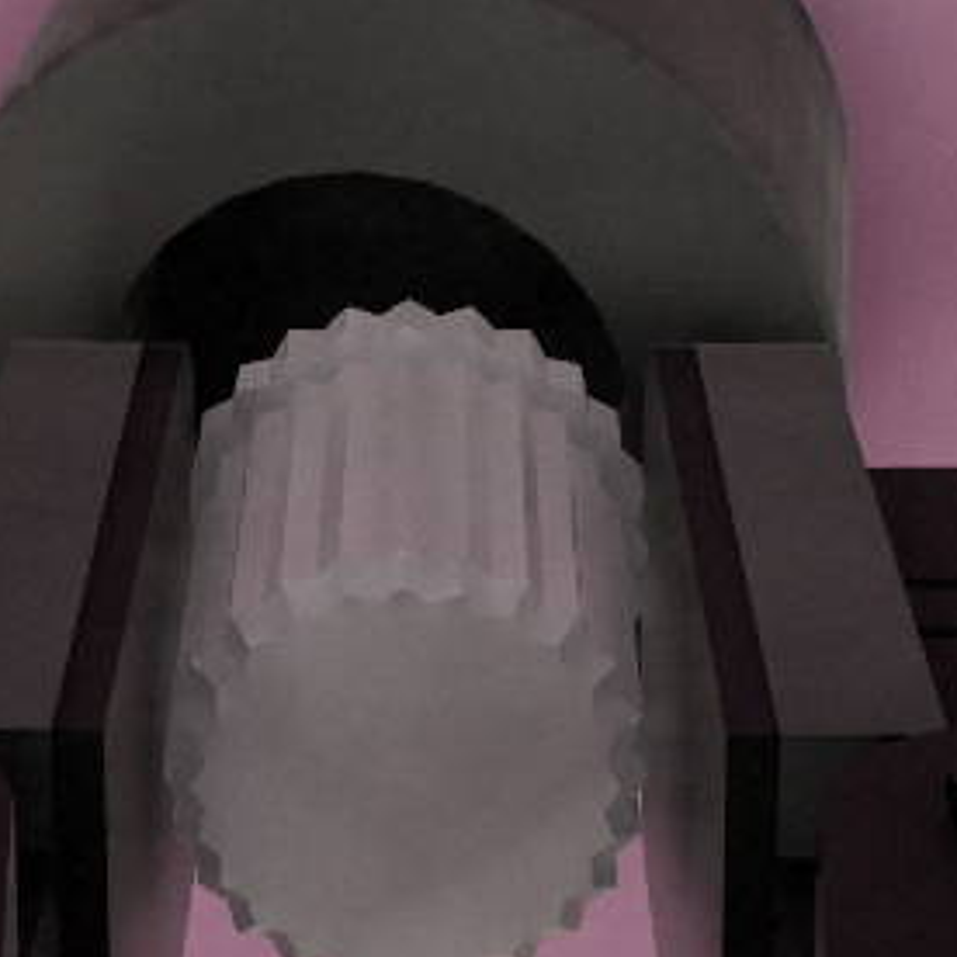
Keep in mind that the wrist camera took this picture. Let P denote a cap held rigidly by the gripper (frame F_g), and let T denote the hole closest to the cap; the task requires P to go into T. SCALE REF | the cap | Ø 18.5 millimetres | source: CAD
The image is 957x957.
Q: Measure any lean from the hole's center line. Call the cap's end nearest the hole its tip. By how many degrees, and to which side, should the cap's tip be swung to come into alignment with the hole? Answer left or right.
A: 5 degrees, right

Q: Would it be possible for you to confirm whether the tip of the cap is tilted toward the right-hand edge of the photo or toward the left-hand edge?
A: It is tilted toward the left-hand edge.

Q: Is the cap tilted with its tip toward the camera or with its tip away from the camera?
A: It's tilted 5° with its tip away from the camera.

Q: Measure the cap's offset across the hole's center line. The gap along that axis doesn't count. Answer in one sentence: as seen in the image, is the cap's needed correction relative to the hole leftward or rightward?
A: Its needed correction is leftward.

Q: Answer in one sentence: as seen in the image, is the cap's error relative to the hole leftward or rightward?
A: Its error is rightward.

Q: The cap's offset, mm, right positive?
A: 2.9 mm

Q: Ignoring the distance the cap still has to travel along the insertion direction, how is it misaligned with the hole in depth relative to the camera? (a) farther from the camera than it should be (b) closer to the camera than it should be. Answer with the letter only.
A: a

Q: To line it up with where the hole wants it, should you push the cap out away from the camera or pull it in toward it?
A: Pull in
